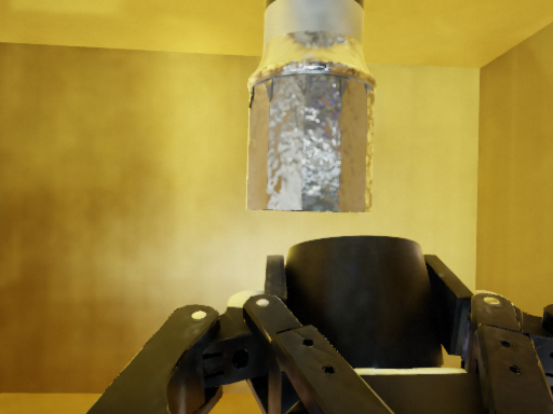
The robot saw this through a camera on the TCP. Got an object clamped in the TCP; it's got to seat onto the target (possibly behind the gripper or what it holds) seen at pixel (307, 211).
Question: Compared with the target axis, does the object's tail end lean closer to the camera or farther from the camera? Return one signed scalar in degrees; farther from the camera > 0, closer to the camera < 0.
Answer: -15

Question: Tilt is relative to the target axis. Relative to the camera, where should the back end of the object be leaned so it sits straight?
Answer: Away from the camera

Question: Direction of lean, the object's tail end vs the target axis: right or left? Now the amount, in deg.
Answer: right, 4°

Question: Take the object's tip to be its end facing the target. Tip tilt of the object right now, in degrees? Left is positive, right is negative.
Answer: +4°

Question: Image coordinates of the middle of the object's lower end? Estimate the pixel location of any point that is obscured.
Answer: [352, 248]

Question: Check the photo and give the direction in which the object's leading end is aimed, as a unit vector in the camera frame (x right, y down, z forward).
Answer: [-0.01, -0.96, 0.28]

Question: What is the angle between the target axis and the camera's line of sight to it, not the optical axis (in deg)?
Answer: 89°

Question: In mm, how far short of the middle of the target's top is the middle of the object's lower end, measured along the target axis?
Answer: 14 mm

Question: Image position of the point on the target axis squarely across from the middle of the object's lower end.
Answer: [305, 246]

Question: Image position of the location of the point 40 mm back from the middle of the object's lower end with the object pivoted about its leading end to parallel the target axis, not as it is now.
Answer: [349, 350]

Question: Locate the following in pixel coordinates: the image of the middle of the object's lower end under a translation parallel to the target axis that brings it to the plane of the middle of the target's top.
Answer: [353, 212]
